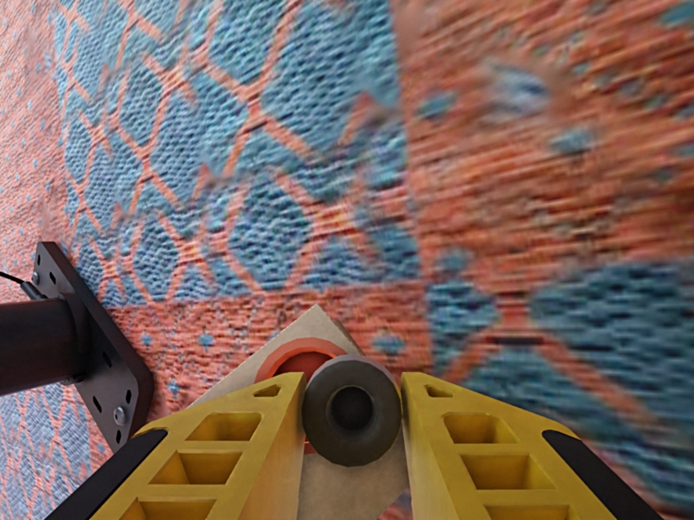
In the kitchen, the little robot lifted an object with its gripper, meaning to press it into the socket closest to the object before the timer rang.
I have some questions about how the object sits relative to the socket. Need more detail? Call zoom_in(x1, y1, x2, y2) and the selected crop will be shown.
zoom_in(180, 180, 520, 520)
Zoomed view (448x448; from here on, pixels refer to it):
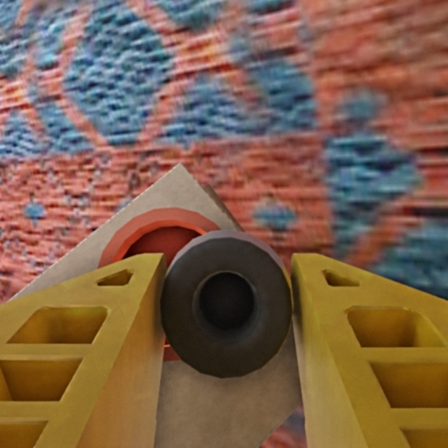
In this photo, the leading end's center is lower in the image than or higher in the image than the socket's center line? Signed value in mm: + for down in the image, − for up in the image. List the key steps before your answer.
Leading end at [227, 295], socket at [168, 280]
Gap along the axis ≈ 12.3 mm
Pushed straight in, it lands at [226, 298]
Its miss has a component of 18.4 px down in the image
Scale that way ≈ 4.79 px/mm
Offset = 18.4 / 4.79 = 3.8 mm
So: 3.8
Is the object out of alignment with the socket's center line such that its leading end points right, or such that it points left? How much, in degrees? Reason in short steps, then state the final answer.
Leading end at [227, 295]
10 mm back along its center line: [226, 303]
If it were straight, that would be at [227, 293]
The difference has a component of 1.5 px left
At about 5.58 px/mm, that's 1.5 / 5.58 = 0.3 mm
Its rear end leans asin(0.3 / 10) = 2° that way, so its leading end points right
So: Right, 2 degrees
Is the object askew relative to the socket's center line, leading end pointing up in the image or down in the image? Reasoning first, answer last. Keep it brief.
Leading end at [227, 295]
10 mm back along its center line: [226, 303]
If it were straight, that would be at [227, 293]
The difference has a component of 10.4 px down in the image
At about 5.95 px/mm, that's 10.4 / 5.95 = 1.7 mm
Its rear end leans asin(1.7 / 10) = 10° that way, so its leading end points up in the image
So: Up
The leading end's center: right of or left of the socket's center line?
Right
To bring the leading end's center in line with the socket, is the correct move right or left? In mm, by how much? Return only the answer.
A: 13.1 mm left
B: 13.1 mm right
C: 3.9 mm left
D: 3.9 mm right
A
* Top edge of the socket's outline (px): [170, 219]
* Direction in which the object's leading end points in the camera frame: [0.03, 0.22, 0.97]
